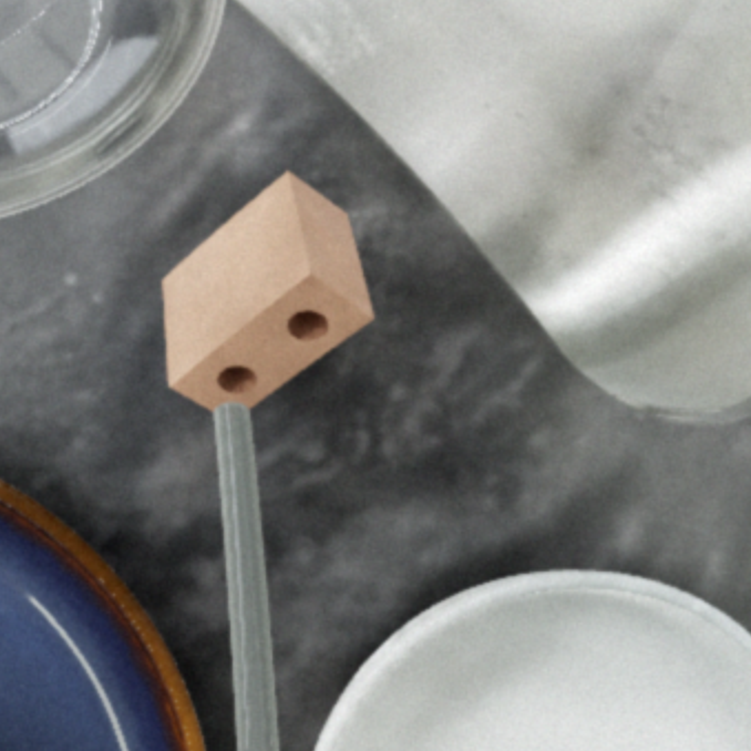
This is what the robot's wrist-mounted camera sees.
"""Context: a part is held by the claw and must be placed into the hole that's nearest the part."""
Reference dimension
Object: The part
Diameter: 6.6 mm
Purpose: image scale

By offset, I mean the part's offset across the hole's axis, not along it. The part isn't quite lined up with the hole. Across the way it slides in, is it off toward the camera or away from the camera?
away
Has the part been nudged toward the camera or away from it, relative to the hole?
Away from it
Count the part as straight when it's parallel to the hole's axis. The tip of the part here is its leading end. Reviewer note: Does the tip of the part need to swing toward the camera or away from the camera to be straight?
The tip needs to swing 6° away from the camera.
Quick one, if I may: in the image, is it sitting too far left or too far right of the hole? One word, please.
left
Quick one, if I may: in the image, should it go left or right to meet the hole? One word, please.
right
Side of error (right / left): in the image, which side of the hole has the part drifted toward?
Left
